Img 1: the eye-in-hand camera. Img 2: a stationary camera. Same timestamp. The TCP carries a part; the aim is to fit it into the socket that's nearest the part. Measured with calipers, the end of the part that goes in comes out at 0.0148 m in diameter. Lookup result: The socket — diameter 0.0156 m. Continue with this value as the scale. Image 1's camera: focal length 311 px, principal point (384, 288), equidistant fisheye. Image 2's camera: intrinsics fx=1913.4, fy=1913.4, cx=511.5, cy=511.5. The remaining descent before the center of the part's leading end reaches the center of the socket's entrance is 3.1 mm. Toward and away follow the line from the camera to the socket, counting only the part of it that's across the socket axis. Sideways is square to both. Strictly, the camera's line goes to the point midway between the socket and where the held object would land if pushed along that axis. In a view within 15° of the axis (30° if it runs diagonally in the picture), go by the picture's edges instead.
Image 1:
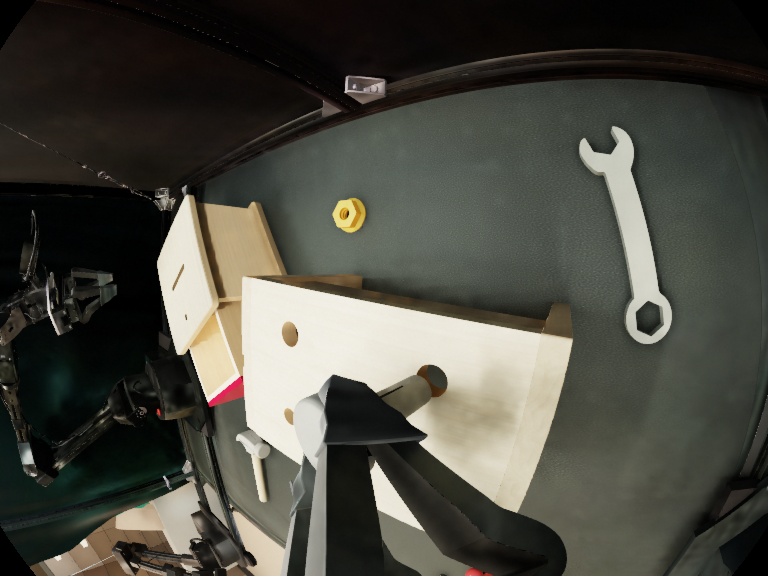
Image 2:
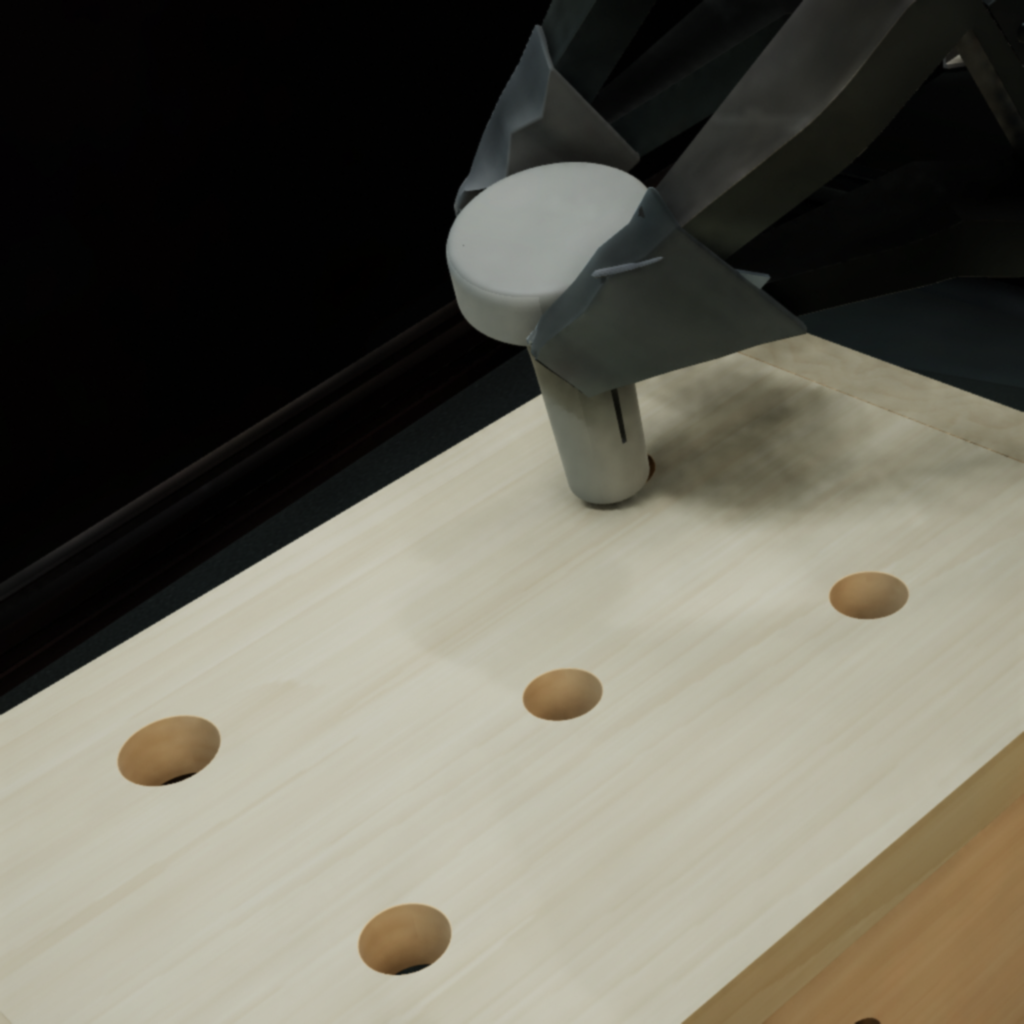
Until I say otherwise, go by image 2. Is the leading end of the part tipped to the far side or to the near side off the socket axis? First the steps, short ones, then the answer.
Leading end at (608, 475)
50 mm back along its center line: (556, 250)
If it were straight, that would be at (571, 214)
The difference has a component of 26.8 px to the near side
At about 2.82 px/mm, that's 26.8 / 2.82 = 9.5 mm
Its rear end leans asin(9.5 / 50) = 11° that way, so its leading end points to the far side
Final answer: far side
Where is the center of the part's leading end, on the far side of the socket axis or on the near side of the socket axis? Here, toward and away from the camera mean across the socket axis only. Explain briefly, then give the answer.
Image 2: leading end at (608, 475), socket at (610, 470)
Image 1: leading end at (418, 389), socket at (431, 381)
Let g be the gap along the axis, d the offset away from image 2's camera, and s the offset to the right in image 2
s ≈ -0.5 mm
In image 2 it looks -0.7 mm out along the axis: 0.84 g + 0.55 d = -0.7
In image 1 it looks 6.8 mm out along the axis: 0.51 g - 0.86 d - 0.03 s = 6.8
Solving: g = 3.1 mm, d = -6.0 mm
Final answer: near side
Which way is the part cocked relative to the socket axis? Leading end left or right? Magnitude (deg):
right, 3°
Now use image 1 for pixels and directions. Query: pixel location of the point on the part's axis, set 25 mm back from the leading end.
(380, 412)
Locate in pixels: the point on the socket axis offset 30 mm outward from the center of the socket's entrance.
(397, 405)
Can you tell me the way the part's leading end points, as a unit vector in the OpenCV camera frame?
[0.68, -0.13, 0.72]
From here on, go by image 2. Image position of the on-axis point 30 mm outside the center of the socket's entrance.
(589, 323)
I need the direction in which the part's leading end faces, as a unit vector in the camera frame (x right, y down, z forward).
[0.20, 0.69, 0.70]
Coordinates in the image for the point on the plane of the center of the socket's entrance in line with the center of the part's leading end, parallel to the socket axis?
(610, 489)
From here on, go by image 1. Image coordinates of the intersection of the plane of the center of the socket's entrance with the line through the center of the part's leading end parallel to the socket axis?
(421, 387)
